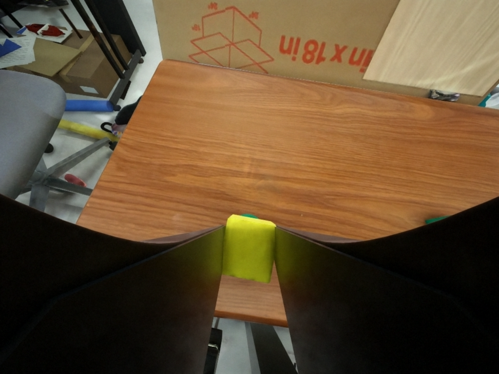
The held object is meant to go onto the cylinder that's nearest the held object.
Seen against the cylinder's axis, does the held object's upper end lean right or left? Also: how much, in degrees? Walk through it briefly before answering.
Lower end at [247, 239]
20 mm back along its center line: [247, 246]
If it were straight, that would be at [249, 235]
The difference has a component of 1.7 px left
At about 1.7 px/mm, that's 1.7 / 1.7 = 1.0 mm
Its upper end leans asin(1.0 / 20) = 3° that way, so its lower end points right
Answer: Left, 3°
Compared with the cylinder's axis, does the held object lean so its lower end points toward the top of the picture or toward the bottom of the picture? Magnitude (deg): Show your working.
Lower end at [247, 239]
20 mm back along its center line: [247, 246]
If it were straight, that would be at [249, 235]
The difference has a component of 10.4 px toward the bottom of the picture
At about 1.78 px/mm, that's 10.4 / 1.78 = 5.8 mm
Its upper end leans asin(5.8 / 20) = 17° that way, so its lower end points toward the top of the picture
Answer: Up, 17°
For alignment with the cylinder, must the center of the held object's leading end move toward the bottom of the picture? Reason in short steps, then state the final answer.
Lower end at [247, 239], cylinder at [246, 233]
Gap along the axis ≈ 6.0 mm
Pushed straight on, it lands at [247, 239]
Its miss has a component of 6.4 px toward the bottom of the picture
Scale that way ≈ 1.41 px/mm
Offset = 6.4 / 1.41 = 4.5 mm
Answer: No
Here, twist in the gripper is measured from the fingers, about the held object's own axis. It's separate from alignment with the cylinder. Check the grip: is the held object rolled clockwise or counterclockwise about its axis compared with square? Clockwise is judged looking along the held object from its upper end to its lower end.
Clockwise
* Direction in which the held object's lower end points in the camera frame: [-0.01, 0.09, 1.00]
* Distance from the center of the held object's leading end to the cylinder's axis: 4.6 mm
